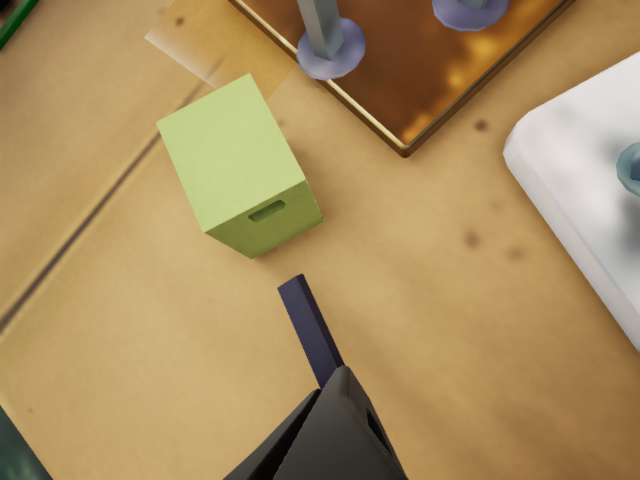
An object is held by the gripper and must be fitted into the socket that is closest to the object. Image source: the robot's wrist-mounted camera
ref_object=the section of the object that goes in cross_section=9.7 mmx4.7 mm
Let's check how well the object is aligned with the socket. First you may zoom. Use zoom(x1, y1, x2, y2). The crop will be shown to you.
zoom(140, 160, 390, 410)
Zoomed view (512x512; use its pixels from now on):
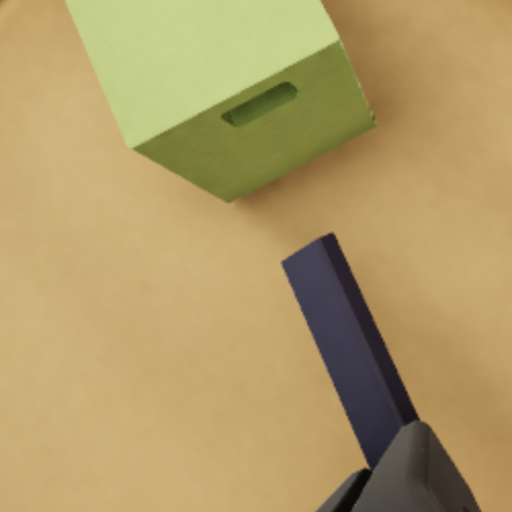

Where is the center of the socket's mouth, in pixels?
(261, 105)

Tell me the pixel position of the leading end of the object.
(306, 245)

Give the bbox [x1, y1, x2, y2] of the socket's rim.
[220, 81, 301, 126]

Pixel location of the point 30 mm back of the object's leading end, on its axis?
(387, 425)

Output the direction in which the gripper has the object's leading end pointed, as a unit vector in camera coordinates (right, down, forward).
[-0.43, -0.86, 0.28]

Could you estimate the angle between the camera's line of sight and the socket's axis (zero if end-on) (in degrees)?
67 degrees

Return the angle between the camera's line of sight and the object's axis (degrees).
78 degrees

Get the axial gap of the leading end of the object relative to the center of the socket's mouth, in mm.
26.2 mm

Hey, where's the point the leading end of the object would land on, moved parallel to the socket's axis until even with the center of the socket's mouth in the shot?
(240, 107)

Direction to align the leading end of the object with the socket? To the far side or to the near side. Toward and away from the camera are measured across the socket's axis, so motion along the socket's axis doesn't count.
Far side

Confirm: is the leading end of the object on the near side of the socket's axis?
Yes

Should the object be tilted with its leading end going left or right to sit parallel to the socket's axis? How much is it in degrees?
Left, 1 degree

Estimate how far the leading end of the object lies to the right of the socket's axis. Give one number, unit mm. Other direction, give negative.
-3.5

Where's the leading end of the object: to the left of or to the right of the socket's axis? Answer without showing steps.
Left

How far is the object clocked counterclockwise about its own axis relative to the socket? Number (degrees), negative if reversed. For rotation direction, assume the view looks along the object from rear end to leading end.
29
